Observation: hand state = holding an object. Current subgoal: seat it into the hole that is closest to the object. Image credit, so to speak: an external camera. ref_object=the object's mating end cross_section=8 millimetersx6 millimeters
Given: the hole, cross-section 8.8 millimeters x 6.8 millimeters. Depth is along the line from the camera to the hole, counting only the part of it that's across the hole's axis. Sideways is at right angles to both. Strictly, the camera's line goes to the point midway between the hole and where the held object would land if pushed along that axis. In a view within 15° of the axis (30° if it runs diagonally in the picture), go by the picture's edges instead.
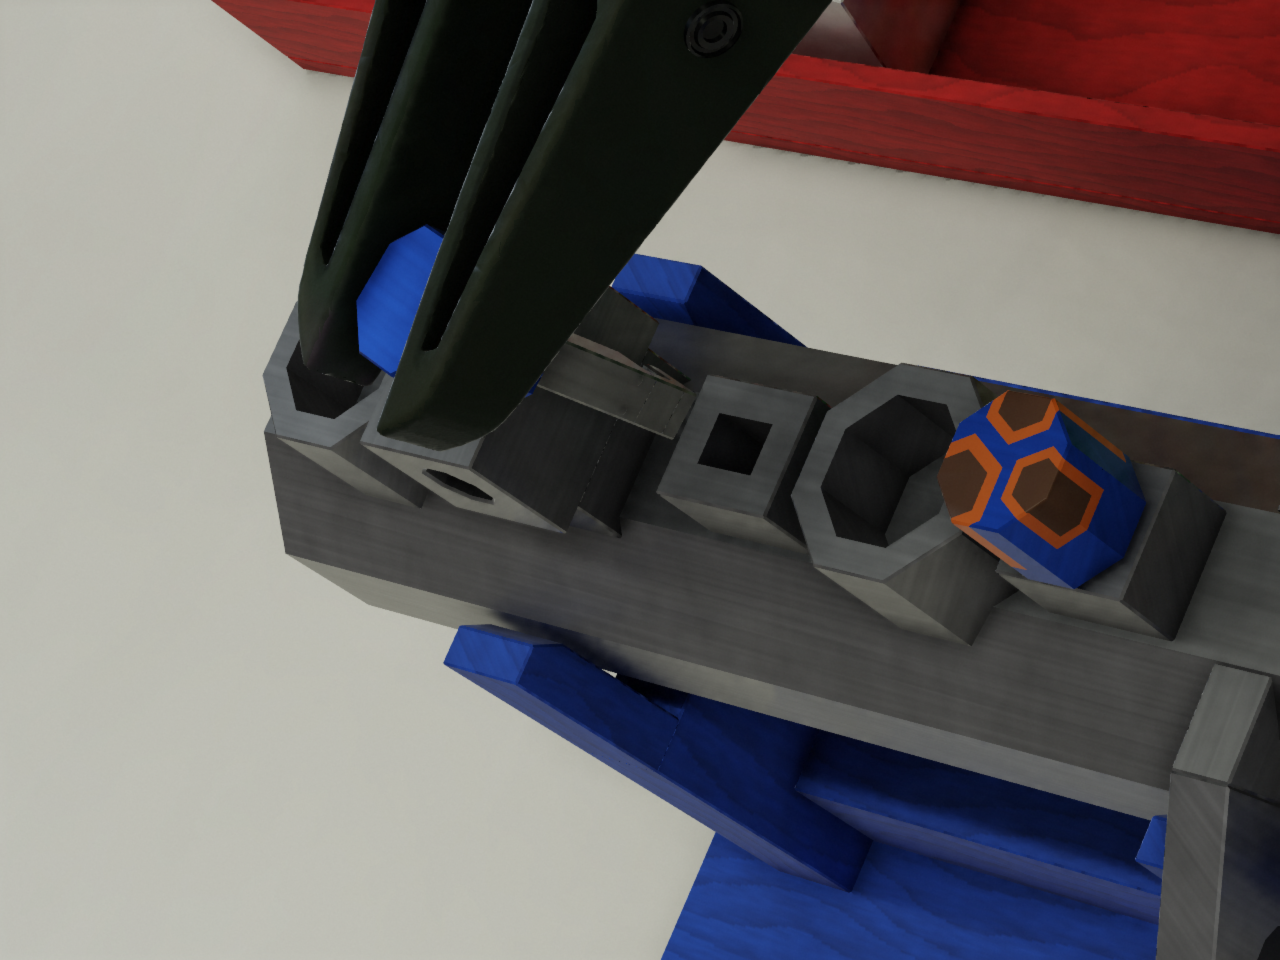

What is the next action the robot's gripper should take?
Tilt the object's back end 10° toward the top of the picture, pivoting on its leading end. Turn it 16° anticlockwise, as seen from its back end. Move the object 1 mm toward the top of the picture and 3 mm further from the camera. Then push it straight in.
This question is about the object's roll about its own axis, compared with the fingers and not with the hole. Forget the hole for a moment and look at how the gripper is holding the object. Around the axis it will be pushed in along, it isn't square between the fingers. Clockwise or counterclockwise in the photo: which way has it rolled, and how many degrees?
counterclockwise, 3 degrees
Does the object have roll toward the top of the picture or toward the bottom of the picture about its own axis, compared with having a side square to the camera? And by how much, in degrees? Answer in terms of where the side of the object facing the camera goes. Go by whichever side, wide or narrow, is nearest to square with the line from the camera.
Down, 9°
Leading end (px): (666, 404)
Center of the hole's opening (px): (734, 444)
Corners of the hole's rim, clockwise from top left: (719, 412), (773, 424), (750, 475), (696, 463)
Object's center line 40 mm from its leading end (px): (421, 305)
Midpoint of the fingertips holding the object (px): (381, 387)
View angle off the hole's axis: 45°
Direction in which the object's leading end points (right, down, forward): [0.67, 0.26, 0.69]
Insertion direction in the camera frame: [0.59, 0.41, 0.70]
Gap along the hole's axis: 15 mm
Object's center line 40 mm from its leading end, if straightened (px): (452, 249)
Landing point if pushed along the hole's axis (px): (742, 459)
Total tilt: 10°
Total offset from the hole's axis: 3 mm
